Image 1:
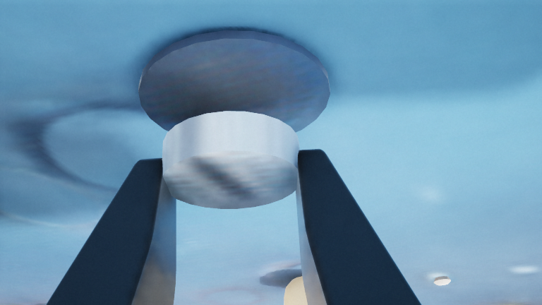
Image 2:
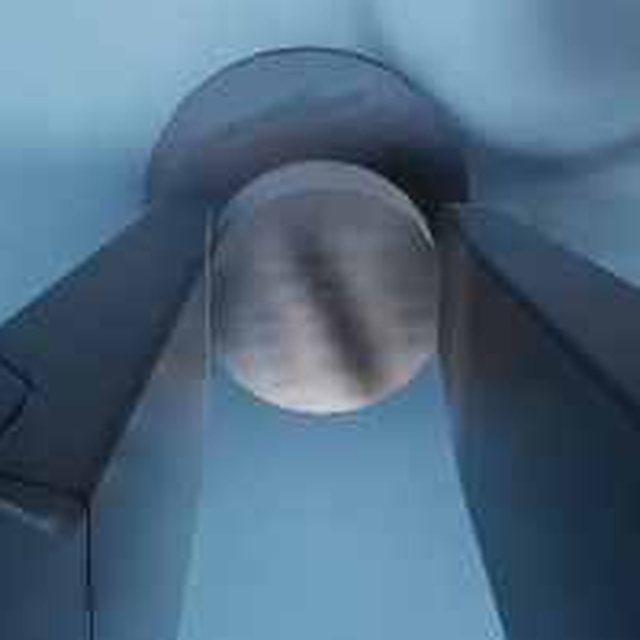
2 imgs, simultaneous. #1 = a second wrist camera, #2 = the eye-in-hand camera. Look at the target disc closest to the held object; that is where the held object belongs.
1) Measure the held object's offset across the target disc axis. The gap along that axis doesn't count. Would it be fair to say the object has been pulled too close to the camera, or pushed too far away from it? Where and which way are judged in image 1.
pulled

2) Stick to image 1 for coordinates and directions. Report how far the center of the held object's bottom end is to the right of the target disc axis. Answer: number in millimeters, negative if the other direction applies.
-0.7

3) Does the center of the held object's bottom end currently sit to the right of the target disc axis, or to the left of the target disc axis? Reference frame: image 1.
left

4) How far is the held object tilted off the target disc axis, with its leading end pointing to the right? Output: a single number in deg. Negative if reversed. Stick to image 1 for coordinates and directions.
0

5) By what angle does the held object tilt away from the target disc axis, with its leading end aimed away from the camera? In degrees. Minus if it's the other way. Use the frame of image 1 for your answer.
-1
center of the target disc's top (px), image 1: (235, 100)
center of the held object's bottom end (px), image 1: (231, 146)
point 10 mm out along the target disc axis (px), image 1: (236, 155)
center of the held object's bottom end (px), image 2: (319, 270)
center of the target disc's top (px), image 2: (306, 207)
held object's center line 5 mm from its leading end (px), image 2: (323, 297)
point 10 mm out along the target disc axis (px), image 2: (313, 255)
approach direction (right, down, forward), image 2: [0.02, -0.27, 0.96]
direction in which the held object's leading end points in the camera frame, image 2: [0.01, -0.26, 0.97]
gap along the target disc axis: 9.3 mm
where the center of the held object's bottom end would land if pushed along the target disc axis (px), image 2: (312, 224)
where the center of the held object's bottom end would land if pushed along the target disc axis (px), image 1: (230, 94)

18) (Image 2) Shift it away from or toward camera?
Toward

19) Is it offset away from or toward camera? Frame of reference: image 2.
Away
